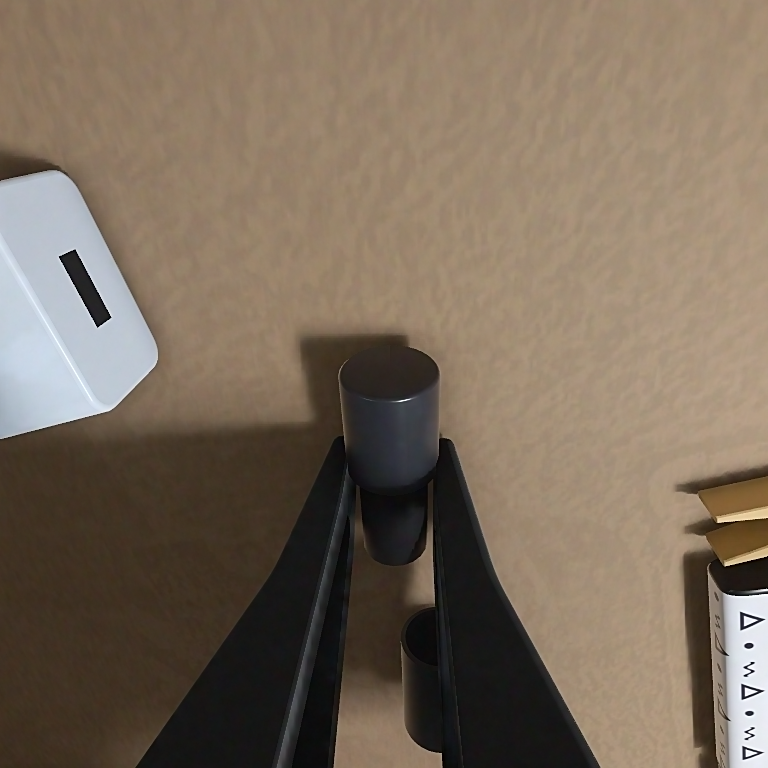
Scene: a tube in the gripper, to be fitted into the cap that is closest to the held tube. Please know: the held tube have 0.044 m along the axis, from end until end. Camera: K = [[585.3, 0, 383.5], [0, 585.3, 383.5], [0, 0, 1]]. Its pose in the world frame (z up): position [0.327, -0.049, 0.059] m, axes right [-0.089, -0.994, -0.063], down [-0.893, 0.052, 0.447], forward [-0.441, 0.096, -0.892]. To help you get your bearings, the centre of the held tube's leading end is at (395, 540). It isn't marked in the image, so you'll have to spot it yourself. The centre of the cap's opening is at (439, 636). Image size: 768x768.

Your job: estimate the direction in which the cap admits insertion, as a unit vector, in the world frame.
[-1.00, 0.05, 0.00]
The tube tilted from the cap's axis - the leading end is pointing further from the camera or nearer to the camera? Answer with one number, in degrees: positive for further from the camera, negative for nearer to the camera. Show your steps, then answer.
Leading end at (395, 540)
30 mm back along its center line: (391, 431)
If it were straight, that would be at (390, 418)
The difference has a component of 11.5 px nearer to the camera
At about 2.7 px/mm, that's 11.5 / 2.7 = 4.3 mm
Its tail end leans asin(4.3 / 30) = 8° that way, so its leading end points further from the camera
Answer: 8
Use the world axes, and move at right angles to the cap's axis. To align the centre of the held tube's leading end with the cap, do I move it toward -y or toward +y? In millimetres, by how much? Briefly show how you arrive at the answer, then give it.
Move to the right ≈ 9.2 mm, along [-0.05, -1.00, -0.03]
Move further from the camera ≈ -3.6 mm, along [0.00, 0.03, -1.00]
y: 9.2 × -1.0 + -3.6 × 0.03 = -9.3 mm
Answer: 9.3 mm -y
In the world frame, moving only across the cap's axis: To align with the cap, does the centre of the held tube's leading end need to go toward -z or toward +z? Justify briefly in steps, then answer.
Move to the right ≈ 9.2 mm, along [-0.05, -1.00, -0.03]
Move further from the camera ≈ -3.6 mm, along [0.00, 0.03, -1.00]
z: 9.2 × -0.03 + -3.6 × -1.0 = 3.3 mm
Answer: +z
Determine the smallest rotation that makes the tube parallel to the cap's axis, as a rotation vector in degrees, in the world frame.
[0, 8, 1]
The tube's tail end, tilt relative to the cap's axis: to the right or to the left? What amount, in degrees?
1 degree right
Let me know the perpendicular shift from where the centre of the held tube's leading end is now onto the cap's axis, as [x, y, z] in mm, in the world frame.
[-0.4, -9.3, 3.4]
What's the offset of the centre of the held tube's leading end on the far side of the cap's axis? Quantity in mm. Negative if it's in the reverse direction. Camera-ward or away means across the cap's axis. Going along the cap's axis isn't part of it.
3.6
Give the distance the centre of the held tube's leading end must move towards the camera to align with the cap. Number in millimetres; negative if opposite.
3.6
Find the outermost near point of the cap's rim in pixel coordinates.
(441, 666)
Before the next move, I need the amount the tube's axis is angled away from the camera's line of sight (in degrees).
40
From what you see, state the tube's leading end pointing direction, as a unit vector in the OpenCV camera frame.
[0.04, 0.82, 0.57]
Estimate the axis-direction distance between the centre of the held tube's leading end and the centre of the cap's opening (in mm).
25.1
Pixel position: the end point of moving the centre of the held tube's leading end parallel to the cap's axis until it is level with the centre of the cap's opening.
(398, 623)
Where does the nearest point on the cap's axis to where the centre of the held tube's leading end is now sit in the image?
(439, 551)
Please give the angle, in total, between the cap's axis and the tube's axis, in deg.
8
